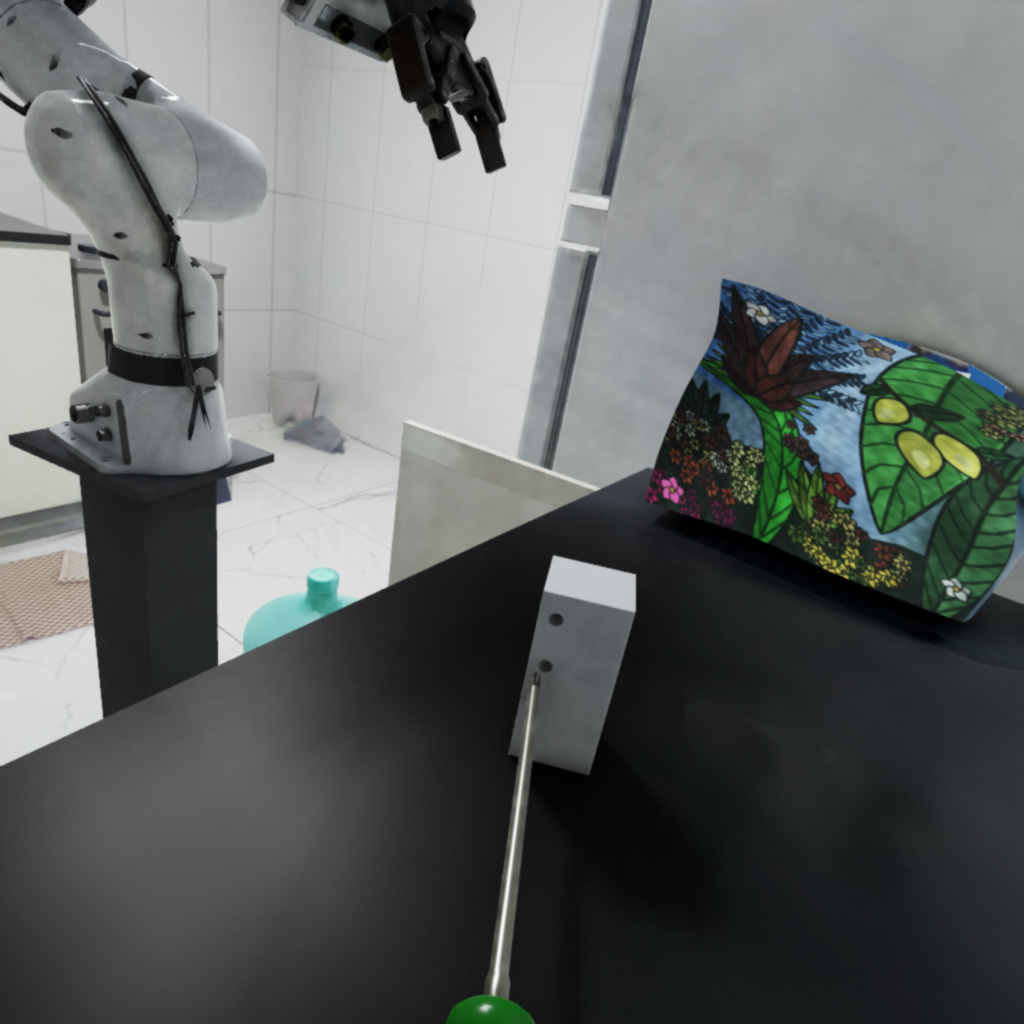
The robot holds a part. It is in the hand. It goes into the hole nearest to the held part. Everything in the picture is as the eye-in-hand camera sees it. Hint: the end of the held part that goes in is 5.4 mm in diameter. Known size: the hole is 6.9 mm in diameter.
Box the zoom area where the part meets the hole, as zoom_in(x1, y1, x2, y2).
zoom_in(480, 630, 580, 730)
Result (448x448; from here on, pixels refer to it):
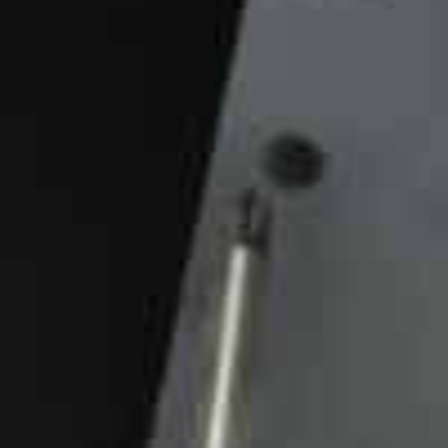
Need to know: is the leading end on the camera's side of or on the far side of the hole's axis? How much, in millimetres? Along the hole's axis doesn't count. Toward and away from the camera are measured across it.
1.2 mm to the camera's side
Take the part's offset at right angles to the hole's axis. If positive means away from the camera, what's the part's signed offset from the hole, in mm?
-1.2 mm
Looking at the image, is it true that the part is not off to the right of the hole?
Yes
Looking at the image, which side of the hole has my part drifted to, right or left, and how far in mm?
Left, 3.5 mm
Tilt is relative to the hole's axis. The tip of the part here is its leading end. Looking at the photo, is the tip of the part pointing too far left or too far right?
It's pointing too far left.
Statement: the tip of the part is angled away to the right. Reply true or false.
false
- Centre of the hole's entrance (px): [292, 162]
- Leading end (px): [252, 192]
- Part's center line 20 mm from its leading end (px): [236, 314]
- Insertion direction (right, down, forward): [0.17, -0.37, 0.91]
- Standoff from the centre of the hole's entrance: 8.4 mm
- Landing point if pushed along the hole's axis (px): [263, 146]
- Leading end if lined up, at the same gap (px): [282, 209]
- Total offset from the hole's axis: 3.7 mm
